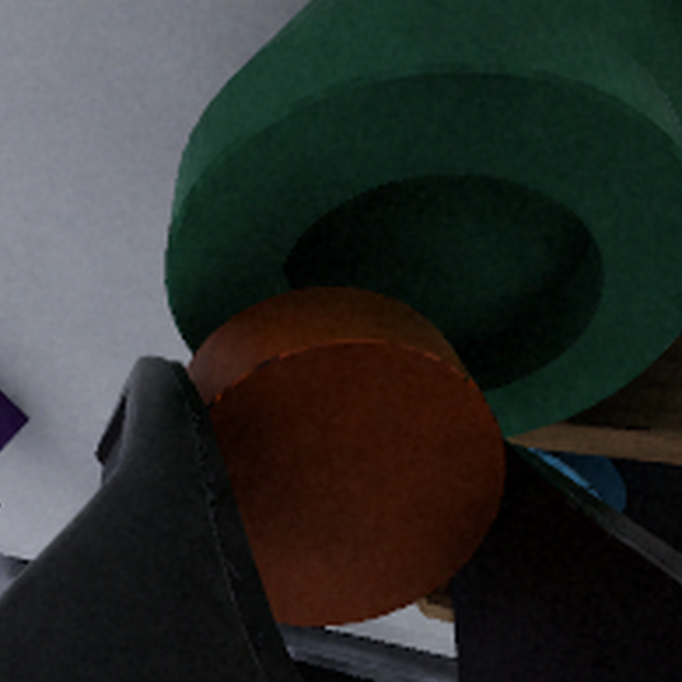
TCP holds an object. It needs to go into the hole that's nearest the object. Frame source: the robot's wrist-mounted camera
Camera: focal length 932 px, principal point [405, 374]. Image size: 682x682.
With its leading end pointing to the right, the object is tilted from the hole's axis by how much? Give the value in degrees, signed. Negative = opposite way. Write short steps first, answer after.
Leading end at [323, 426]
10 mm back along its center line: [337, 470]
If it were straight, that would be at [323, 498]
The difference has a component of 16.4 px to the right
At about 8.95 px/mm, that's 16.4 / 8.95 = 1.8 mm
Its tail end leans asin(1.8 / 10) = 10° that way, so its leading end points to the left
Answer: -10
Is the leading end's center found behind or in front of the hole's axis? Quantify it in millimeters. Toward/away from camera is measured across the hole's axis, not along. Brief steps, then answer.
Leading end at [323, 426], hole at [440, 302]
Gap along the axis ≈ 8.6 mm
Pushed straight in, it lands at [323, 370]
Its miss has a component of 62.0 px away from the viewer
Scale that way ≈ 5.36 px/mm
Offset = 62.0 / 5.36 = 11.6 mm
Answer: behind, 11.6 mm
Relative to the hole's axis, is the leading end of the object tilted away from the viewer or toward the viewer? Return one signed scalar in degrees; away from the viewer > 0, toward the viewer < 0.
25
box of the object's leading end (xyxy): [169, 286, 467, 549]
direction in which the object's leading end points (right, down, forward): [-0.23, -0.44, 0.87]
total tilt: 27°
